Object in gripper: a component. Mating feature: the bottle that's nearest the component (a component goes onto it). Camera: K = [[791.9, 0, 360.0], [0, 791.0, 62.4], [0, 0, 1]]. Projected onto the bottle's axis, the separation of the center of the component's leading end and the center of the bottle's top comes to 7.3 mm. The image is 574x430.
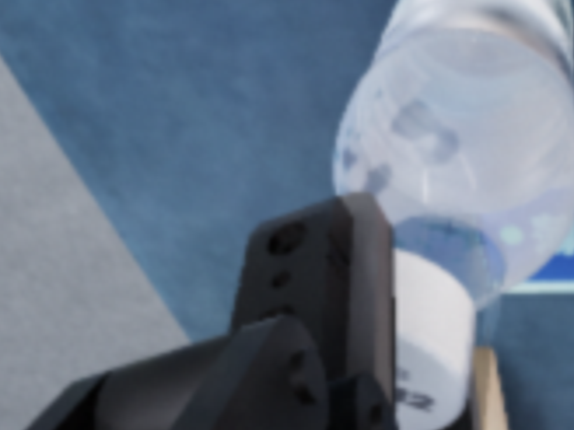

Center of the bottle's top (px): (430, 313)
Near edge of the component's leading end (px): (398, 244)
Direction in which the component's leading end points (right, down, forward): [0.21, -0.57, 0.79]
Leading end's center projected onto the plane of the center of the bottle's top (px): (394, 273)
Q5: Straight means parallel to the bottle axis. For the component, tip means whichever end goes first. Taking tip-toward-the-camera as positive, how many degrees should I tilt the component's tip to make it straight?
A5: -7 degrees
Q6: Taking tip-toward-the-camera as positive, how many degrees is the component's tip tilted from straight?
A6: 7 degrees
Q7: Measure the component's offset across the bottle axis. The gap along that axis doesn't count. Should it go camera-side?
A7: No.
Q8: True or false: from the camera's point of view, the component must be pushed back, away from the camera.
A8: True
